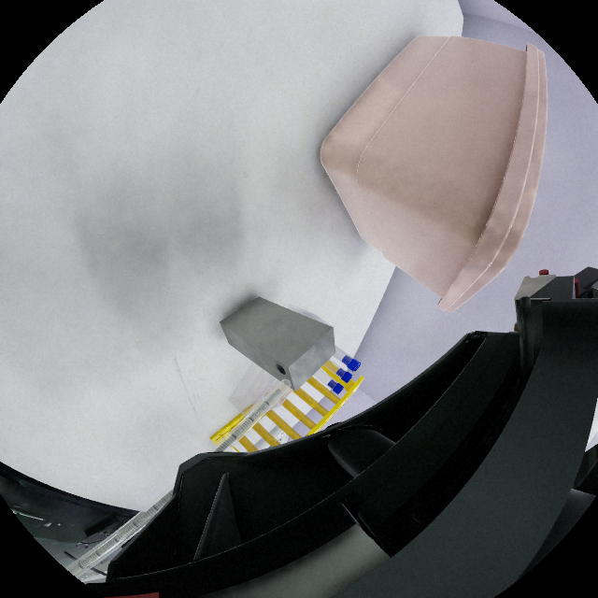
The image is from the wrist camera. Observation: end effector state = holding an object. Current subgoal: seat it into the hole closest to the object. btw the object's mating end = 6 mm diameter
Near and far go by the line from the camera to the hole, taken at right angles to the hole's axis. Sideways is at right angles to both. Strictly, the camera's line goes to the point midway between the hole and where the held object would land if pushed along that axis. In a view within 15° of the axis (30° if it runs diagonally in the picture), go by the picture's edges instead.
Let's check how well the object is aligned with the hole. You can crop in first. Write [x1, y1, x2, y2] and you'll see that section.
[240, 330, 340, 430]
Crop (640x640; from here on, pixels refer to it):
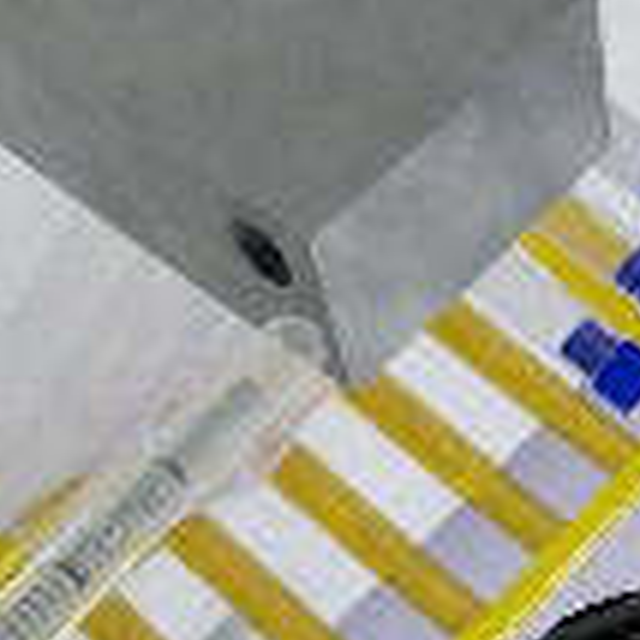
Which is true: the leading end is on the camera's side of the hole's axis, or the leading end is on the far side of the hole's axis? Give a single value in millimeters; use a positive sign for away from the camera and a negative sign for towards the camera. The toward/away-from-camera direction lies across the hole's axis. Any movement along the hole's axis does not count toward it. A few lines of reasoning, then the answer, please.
Leading end at [305, 332], hole at [260, 252]
Gap along the axis ≈ 4.6 mm
Pushed straight in, it lands at [341, 300]
Its miss has a component of 28.7 px towards the camera
Scale that way ≈ 3.92 px/mm
Offset = 28.7 / 3.92 = 7.3 mm
Answer: -7.3
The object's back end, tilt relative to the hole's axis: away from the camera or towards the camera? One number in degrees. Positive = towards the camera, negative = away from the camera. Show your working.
If it were straight, the object would be seen about 70° from end-on
It's seen about 57° from end-on
Its back end leans 70 - 57 = 13° towards the camera, so its leading end points away from the camera
Answer: 13
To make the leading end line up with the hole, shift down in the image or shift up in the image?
Up
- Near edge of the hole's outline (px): [271, 241]
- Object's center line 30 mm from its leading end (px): [87, 559]
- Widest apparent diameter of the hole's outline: 87 px
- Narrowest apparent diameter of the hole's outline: 31 px
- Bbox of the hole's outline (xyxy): [229, 217, 291, 286]
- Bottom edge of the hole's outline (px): [289, 285]
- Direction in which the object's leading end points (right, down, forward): [0.54, -0.39, 0.75]
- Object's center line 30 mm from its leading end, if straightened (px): [50, 552]
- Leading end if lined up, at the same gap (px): [224, 282]
